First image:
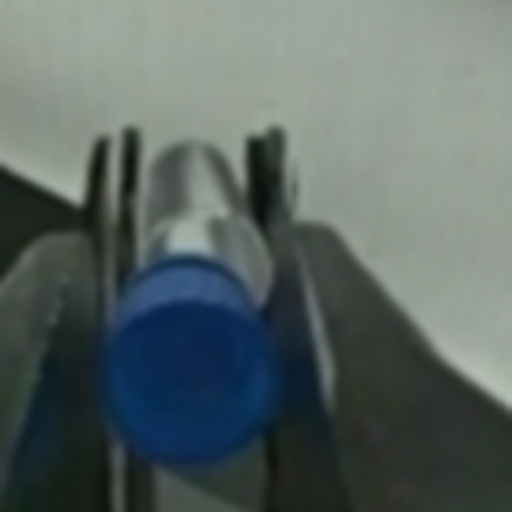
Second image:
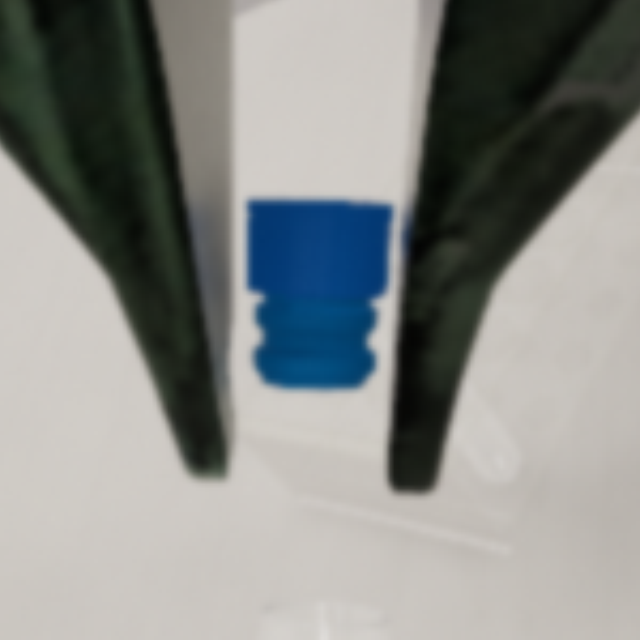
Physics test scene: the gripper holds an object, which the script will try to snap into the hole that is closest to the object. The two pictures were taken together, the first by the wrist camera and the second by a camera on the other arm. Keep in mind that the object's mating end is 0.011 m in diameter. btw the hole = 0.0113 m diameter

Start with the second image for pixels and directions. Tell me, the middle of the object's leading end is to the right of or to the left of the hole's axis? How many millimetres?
2.0 mm left
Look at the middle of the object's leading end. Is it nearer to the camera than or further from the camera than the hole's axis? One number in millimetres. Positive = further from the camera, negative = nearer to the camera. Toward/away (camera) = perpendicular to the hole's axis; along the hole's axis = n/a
0.4
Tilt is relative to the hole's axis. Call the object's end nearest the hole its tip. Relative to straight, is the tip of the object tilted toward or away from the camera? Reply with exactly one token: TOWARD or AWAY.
AWAY
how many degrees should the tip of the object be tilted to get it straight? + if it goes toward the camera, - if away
+8°
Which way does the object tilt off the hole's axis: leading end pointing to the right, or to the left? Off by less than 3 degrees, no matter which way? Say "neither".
neither
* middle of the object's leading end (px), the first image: [185, 311]
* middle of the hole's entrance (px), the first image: [204, 272]
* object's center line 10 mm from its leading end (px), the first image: [187, 353]
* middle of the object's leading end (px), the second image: [313, 382]
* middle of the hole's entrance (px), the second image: [324, 613]
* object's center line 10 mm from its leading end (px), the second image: [317, 274]
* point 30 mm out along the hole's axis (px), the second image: [340, 289]
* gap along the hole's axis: 21.3 mm
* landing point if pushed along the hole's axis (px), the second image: [302, 611]
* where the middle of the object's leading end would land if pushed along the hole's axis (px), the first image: [182, 269]
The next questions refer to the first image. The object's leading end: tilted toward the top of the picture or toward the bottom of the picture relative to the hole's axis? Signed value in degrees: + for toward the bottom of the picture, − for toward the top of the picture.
-8
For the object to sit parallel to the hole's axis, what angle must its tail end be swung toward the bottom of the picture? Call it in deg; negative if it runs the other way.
-8
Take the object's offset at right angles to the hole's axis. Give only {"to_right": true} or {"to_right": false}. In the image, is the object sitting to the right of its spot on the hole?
{"to_right": false}
